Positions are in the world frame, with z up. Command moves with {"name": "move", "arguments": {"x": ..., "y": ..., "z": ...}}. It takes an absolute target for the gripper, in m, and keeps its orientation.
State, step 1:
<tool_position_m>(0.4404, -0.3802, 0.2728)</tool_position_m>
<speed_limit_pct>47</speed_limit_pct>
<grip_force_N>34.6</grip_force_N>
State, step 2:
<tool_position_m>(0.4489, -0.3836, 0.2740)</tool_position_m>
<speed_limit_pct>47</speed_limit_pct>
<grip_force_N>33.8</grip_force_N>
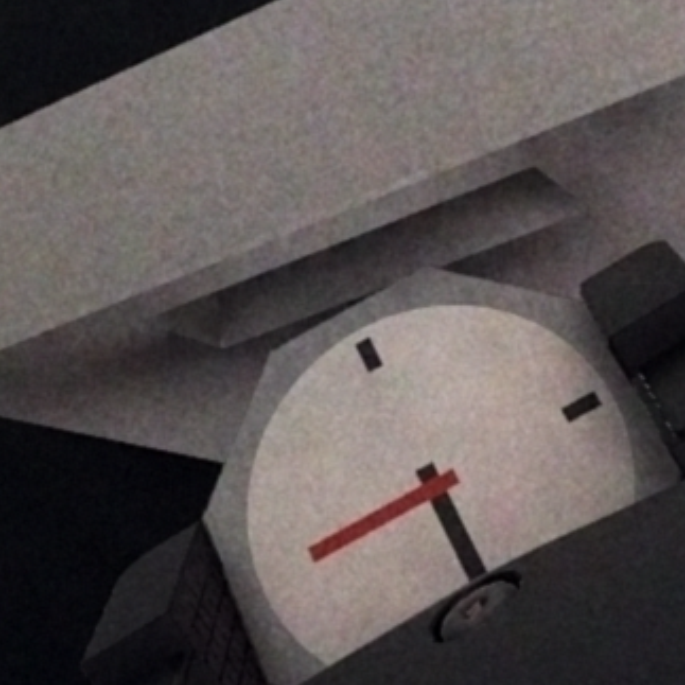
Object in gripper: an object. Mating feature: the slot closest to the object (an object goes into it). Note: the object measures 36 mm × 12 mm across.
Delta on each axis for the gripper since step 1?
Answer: (0.0085, -0.0034, 0.0012)
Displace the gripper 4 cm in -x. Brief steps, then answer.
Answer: Now at (0.4489, -0.3836, 0.2740)
Move by (-0.0400, 0.0000, 0.0000)
x: 0.4489 - 0.0400 = 0.4089
y: -0.3836 + 0.0000 = -0.3836
z: 0.2740 + 0.0000 = 0.2740
Answer: {"name": "move", "arguments": {"x": 0.4089, "y": -0.3836, "z": 0.2740}}
